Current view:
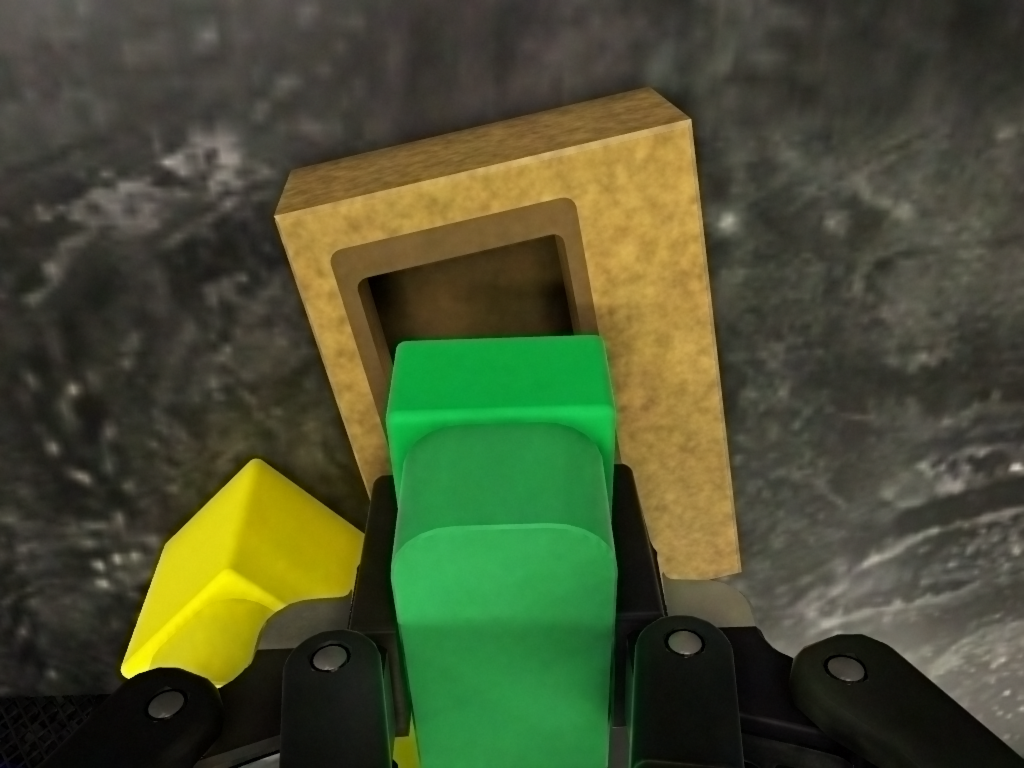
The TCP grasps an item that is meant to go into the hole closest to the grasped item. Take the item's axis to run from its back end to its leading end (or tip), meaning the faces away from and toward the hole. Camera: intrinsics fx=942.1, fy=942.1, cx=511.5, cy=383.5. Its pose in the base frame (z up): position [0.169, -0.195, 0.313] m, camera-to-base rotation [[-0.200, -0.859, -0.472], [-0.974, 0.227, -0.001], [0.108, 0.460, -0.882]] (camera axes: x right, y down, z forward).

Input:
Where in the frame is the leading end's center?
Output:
(506, 492)

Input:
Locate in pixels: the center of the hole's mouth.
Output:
(500, 428)

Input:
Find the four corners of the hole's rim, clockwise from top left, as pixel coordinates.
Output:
(354, 280), (562, 231), (622, 550), (449, 591)

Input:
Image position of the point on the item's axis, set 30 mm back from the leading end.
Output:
(508, 633)

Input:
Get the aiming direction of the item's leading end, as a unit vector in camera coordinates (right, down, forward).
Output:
[-0.01, -0.59, 0.81]

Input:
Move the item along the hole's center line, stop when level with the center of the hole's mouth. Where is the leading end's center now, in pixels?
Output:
(500, 459)

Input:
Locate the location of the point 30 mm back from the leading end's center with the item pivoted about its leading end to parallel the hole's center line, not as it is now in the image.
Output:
(528, 610)

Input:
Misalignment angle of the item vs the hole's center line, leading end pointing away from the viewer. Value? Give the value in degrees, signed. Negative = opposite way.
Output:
-8

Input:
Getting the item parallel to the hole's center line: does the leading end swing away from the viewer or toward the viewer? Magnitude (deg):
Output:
Away, 8 degrees

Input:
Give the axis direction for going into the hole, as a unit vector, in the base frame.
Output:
[0.00, 0.00, -1.00]

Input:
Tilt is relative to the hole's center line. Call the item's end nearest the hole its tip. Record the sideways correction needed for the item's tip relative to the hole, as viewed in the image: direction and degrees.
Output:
Left, 7°

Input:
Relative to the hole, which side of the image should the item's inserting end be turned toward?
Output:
Left

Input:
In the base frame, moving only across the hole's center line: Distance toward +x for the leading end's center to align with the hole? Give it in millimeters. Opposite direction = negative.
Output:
6.4

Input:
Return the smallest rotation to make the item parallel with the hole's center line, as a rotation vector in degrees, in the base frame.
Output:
[7, 7, 0]

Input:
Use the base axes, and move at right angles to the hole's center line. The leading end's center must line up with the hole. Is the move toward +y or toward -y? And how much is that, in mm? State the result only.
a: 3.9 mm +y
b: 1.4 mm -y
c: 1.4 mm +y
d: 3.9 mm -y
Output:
b

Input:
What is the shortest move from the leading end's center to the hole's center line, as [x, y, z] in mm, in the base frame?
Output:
[6.4, -1.4, 0.0]

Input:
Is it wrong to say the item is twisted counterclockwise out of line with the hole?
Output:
Yes

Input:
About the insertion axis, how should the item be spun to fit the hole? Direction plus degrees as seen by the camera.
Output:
CCW 9°

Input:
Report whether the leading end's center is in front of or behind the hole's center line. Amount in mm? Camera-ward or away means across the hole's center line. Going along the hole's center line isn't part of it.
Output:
Behind, 6.4 mm

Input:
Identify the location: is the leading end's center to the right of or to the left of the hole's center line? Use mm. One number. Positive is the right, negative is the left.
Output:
-1.1

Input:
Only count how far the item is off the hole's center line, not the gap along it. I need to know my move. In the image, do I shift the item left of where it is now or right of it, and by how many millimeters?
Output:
Right of it, 1.1 mm

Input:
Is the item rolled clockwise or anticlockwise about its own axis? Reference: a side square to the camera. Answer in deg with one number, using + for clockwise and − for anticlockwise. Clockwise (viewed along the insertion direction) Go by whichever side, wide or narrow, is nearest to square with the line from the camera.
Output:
-1
